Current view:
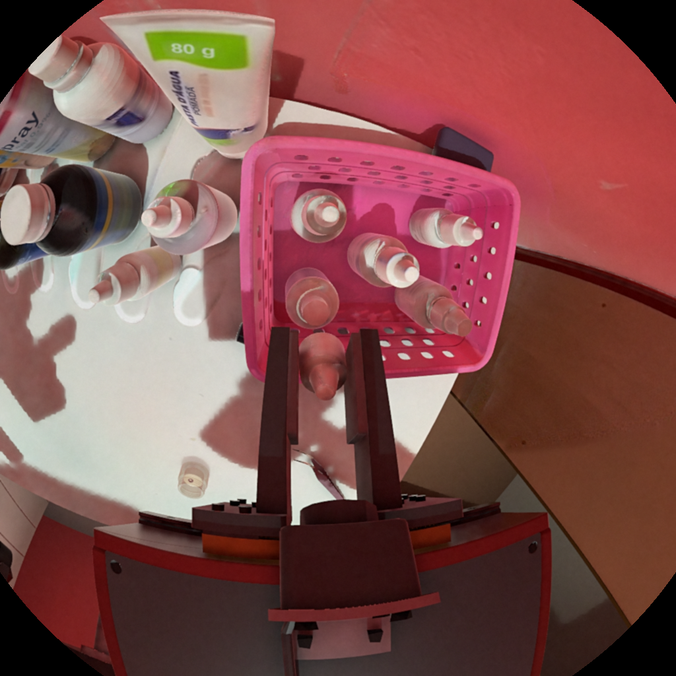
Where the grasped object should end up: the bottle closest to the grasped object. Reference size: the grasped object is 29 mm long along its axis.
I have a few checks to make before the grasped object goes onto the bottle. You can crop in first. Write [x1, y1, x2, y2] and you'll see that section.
[270, 290, 410, 430]
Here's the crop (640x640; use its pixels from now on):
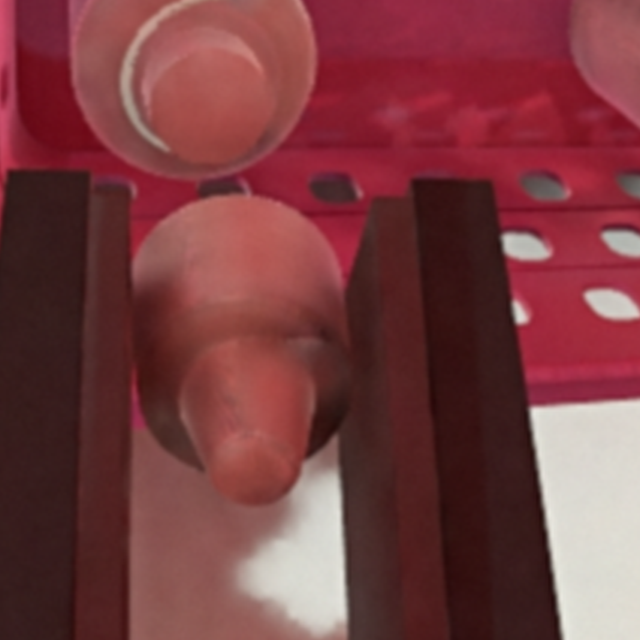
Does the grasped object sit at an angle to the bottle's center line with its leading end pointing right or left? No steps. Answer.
Right
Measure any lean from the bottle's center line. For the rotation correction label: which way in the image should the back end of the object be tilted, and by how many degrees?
Right, 5°
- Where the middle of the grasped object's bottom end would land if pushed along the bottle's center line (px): (201, 178)
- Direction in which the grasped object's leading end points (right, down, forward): [-0.10, -0.41, 0.91]
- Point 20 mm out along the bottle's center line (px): (234, 174)
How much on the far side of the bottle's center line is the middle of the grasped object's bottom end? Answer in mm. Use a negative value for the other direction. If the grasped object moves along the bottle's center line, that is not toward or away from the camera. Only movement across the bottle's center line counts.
+8
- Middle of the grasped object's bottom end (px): (234, 292)
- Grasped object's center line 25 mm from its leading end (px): (251, 443)
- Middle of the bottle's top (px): (210, 107)
